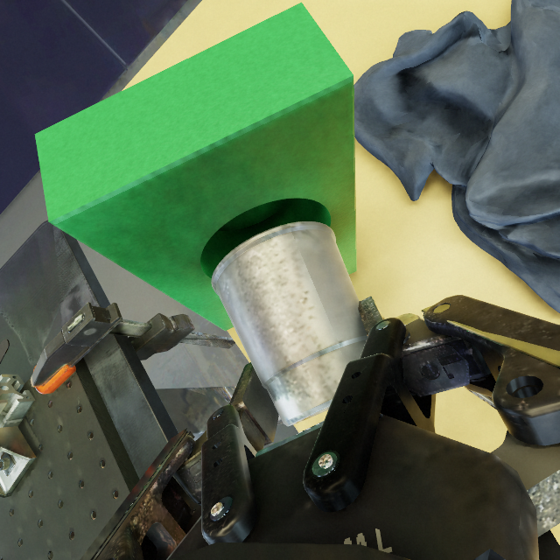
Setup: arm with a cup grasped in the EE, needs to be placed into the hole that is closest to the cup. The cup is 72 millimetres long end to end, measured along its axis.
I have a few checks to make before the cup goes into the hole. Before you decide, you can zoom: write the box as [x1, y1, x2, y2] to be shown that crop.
[140, 100, 480, 440]
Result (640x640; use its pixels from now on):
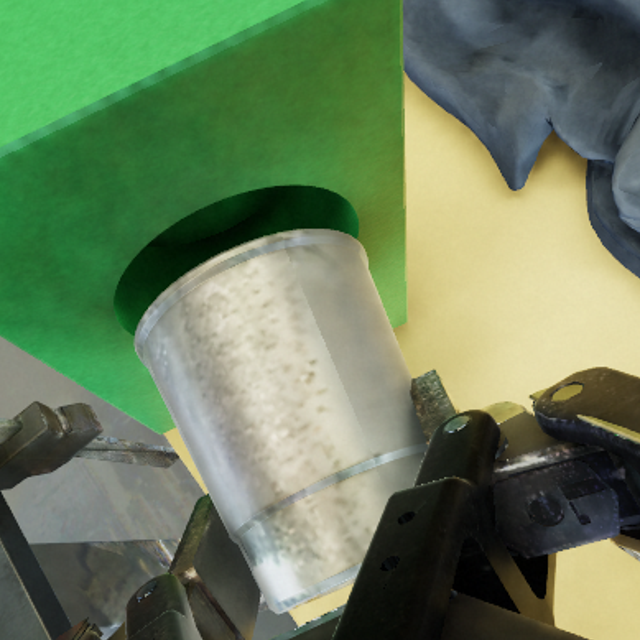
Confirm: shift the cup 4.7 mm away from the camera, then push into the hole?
Not yet. That move goes the wrong way. Shift the cup 4.7 mm toward the camera. Then push it straight in.
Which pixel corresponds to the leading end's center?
x=252, y=306
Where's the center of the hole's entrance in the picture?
x=241, y=276
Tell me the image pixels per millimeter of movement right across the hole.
3.9
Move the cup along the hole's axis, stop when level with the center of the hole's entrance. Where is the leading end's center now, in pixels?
x=243, y=284
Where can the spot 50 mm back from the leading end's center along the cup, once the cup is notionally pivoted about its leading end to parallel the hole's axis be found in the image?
x=330, y=483
